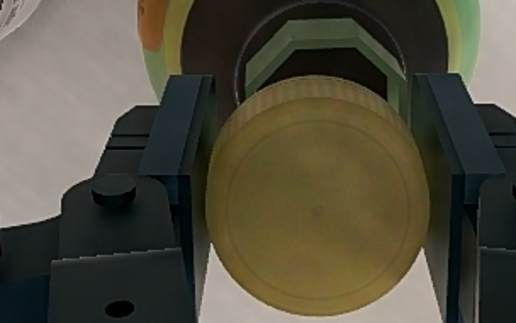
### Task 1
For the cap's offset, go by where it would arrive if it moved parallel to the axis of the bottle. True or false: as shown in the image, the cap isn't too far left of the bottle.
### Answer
False
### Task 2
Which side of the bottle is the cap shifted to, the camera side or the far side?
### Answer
The far side, 7.6 mm.
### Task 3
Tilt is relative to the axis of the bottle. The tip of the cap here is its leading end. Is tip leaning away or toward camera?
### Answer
away
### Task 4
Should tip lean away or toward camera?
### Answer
toward
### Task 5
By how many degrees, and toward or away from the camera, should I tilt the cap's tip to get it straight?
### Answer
8 degrees, toward the camera.
